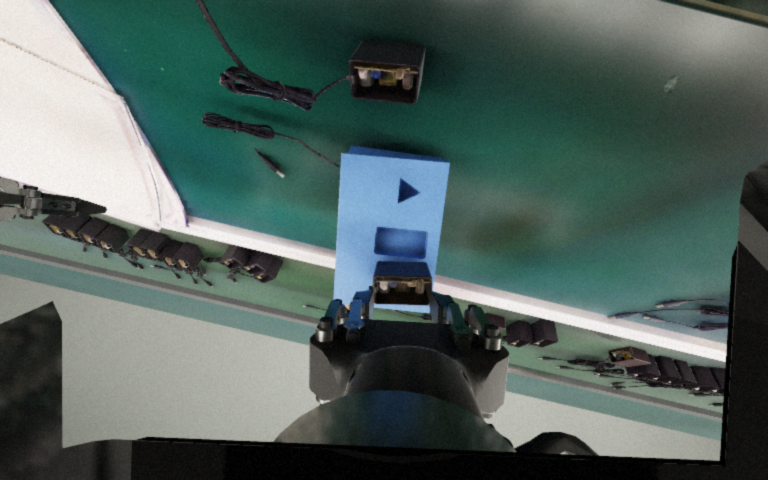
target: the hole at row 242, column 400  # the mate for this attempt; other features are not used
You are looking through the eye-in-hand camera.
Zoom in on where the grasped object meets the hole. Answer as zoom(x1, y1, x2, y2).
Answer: zoom(340, 210, 490, 360)
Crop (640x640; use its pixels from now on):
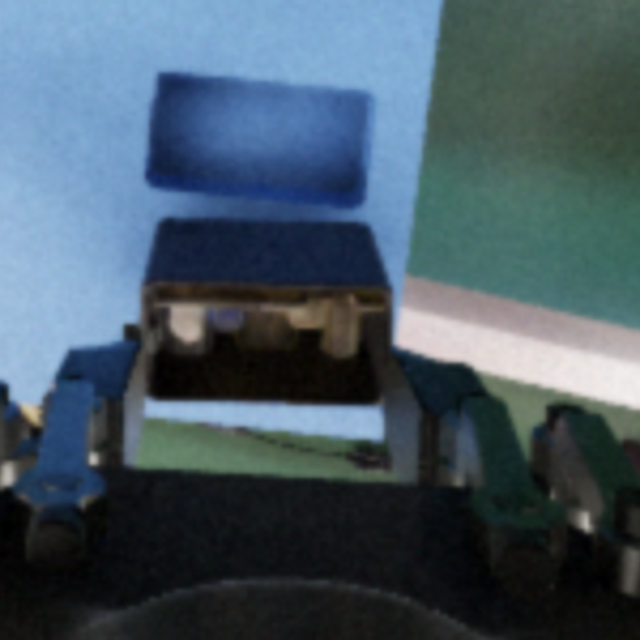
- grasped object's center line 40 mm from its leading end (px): (265, 345)
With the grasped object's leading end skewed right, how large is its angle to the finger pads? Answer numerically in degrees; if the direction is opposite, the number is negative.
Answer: 0
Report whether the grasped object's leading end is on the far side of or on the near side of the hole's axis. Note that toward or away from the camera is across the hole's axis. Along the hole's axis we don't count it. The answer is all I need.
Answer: far side
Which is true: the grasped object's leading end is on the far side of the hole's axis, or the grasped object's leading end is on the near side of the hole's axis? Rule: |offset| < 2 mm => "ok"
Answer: far side
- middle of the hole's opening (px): (259, 140)
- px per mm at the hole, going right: 4.4
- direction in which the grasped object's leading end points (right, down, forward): [0.05, -0.23, 0.97]
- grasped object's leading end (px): (262, 272)
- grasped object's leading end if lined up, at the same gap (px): (260, 144)
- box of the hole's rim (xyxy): [144, 70, 378, 209]
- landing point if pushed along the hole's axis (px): (262, 266)
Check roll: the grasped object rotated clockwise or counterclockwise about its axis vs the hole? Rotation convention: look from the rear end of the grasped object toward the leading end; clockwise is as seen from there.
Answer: counterclockwise
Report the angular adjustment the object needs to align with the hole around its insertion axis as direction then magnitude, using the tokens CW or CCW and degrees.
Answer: CW 5
